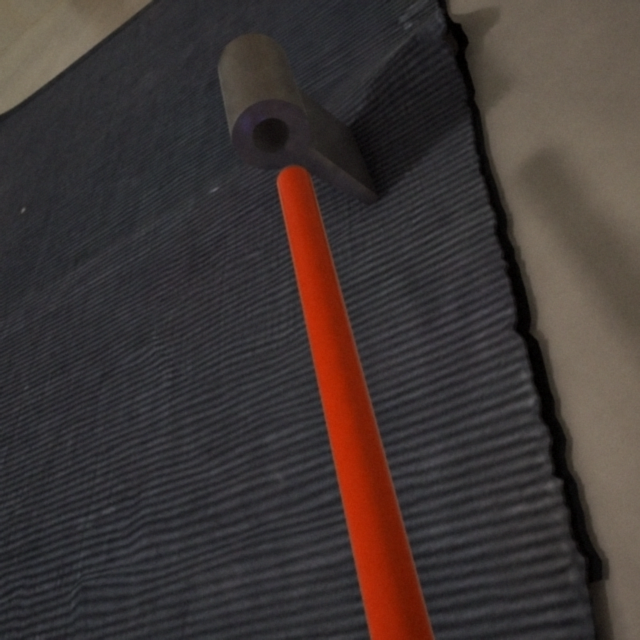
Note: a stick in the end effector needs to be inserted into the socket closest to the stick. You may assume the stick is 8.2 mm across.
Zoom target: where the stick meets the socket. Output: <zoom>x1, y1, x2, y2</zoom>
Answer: <zoom>150, 80, 360, 290</zoom>
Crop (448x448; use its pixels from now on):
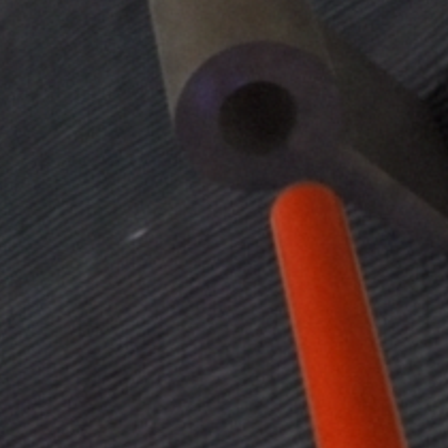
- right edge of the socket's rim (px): (299, 108)
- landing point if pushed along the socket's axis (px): (269, 83)
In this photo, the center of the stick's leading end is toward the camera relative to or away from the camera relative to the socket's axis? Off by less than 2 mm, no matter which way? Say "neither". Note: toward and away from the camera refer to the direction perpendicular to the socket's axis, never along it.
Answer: toward
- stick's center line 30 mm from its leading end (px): (347, 385)
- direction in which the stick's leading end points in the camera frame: [-0.16, -0.69, 0.71]
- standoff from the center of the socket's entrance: 28 mm
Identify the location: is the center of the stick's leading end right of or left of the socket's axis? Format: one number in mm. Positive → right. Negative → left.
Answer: 2
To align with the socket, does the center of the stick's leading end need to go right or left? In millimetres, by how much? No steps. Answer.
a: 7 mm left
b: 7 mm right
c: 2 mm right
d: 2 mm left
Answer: d
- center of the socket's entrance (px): (259, 119)
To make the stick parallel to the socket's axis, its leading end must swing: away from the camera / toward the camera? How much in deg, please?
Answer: toward, 1°
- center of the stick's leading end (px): (306, 213)
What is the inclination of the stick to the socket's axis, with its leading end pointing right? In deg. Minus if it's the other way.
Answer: 1
